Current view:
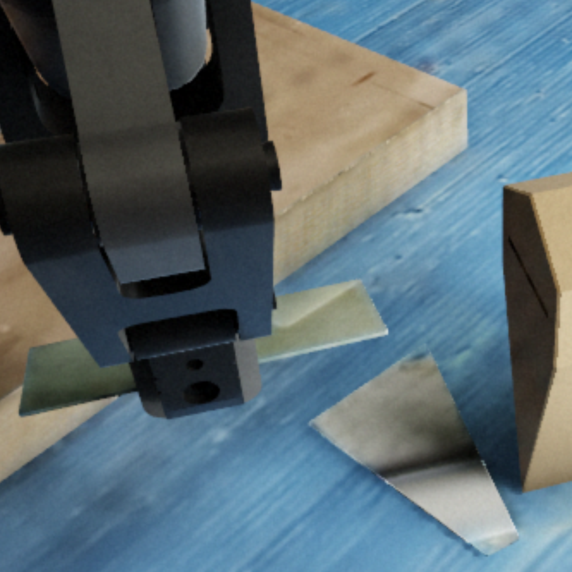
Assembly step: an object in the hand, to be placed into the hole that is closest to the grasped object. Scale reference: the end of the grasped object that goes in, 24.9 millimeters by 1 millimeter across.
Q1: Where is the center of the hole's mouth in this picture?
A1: (527, 275)
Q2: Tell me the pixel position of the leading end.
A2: (376, 305)
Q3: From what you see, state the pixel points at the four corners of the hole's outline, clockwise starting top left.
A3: (508, 234), (547, 312), (547, 319), (508, 241)
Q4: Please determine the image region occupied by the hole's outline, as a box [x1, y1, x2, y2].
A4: [508, 234, 547, 319]
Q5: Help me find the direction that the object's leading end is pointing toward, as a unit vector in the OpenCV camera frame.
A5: [0.96, -0.22, 0.16]
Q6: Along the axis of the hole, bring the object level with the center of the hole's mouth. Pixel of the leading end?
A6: (522, 274)
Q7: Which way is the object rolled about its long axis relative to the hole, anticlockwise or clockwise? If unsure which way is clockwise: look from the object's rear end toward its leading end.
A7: Anticlockwise
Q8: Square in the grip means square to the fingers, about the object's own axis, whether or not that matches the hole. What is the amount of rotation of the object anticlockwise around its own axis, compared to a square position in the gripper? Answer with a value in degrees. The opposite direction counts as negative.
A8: 21
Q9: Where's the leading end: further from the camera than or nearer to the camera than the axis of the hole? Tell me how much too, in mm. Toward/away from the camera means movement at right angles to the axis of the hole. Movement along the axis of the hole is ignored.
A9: 3.6 mm further
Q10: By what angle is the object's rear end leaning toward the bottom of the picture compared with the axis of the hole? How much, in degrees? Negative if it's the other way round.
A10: 0
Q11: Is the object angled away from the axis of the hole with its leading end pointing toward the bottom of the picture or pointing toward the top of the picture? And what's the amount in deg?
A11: 0°
